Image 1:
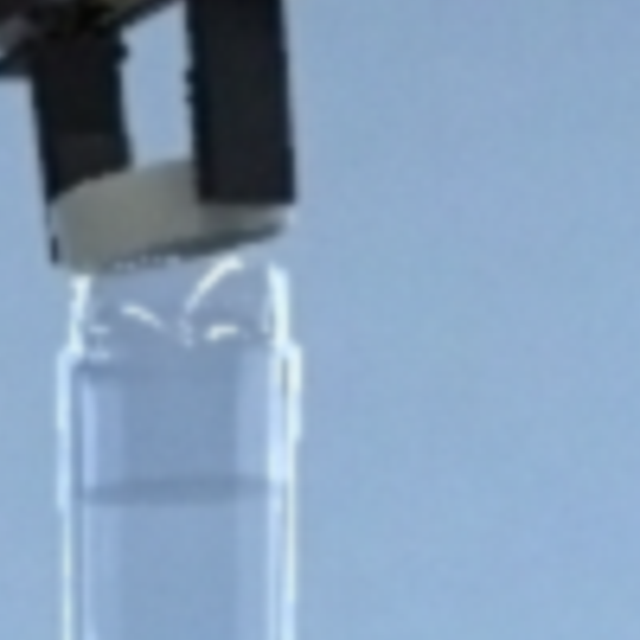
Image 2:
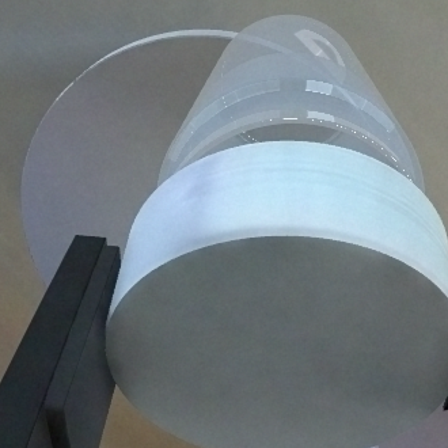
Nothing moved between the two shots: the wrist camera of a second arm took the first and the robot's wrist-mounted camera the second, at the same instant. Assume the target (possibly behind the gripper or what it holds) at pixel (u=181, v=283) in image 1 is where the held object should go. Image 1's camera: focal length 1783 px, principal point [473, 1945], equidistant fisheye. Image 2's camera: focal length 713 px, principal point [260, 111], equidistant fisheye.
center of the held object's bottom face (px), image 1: [180, 251]
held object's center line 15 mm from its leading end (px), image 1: [169, 210]
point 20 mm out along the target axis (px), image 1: [181, 227]
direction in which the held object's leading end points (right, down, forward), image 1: [0.17, 0.64, 0.75]
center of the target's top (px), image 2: [292, 251]
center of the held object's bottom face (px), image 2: [287, 274]
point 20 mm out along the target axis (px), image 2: [294, 296]
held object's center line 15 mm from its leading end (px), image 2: [287, 326]
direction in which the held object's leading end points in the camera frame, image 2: [0.04, -0.52, 0.86]
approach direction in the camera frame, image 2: [0.02, -0.27, 0.96]
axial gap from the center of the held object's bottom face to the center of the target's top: 11.5 mm
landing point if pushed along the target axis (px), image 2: [287, 250]
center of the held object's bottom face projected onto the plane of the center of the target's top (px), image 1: [179, 284]

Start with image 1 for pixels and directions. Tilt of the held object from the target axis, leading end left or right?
right

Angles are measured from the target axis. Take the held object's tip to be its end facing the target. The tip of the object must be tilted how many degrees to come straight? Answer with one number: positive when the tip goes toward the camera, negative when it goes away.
+8.7°

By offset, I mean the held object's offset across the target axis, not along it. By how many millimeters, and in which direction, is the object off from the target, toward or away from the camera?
1.2 mm away from the camera

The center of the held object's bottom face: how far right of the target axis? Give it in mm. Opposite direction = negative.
-0.4

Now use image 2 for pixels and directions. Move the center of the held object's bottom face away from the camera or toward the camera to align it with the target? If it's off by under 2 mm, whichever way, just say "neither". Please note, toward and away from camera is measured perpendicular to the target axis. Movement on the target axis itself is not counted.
neither
